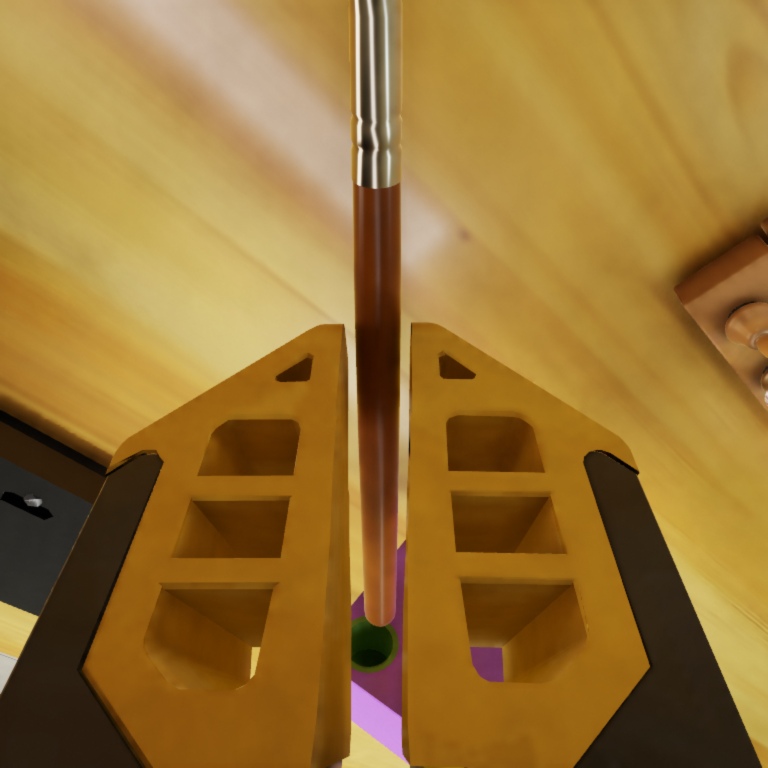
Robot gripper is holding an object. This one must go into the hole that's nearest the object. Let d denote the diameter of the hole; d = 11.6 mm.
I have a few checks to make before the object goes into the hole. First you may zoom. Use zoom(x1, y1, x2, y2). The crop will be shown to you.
zoom(300, 550, 440, 690)
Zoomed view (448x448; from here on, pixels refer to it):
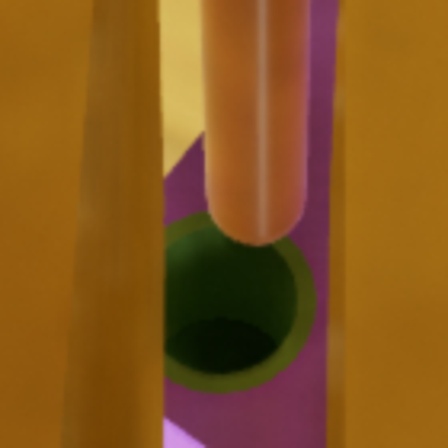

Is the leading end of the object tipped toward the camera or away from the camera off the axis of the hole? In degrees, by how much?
away, 1°

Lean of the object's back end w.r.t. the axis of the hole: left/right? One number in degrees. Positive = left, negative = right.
1

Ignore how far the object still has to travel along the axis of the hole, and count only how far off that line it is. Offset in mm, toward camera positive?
-1.7 mm

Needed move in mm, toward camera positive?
1.7 mm

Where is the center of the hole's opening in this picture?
(220, 298)

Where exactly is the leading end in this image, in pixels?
(256, 210)

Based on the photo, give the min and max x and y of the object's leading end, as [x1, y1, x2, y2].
[210, 168, 302, 254]

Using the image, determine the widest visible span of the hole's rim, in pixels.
155 px

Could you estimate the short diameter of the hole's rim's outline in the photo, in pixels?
147 px

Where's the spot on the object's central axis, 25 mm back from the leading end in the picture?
(255, 15)

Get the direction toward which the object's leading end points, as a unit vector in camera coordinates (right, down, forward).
[0.00, 0.75, 0.67]

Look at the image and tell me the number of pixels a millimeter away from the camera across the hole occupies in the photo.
12.6

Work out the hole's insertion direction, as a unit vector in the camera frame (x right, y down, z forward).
[-0.02, 0.76, 0.65]

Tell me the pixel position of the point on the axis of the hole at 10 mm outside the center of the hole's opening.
(220, 230)

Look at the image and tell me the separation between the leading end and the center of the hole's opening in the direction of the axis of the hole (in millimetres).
9.7 mm

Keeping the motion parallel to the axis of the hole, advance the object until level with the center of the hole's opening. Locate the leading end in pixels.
(255, 277)

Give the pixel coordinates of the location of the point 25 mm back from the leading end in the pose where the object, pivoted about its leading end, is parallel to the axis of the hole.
(261, 10)

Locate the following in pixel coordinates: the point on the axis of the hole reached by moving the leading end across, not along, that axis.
(220, 232)
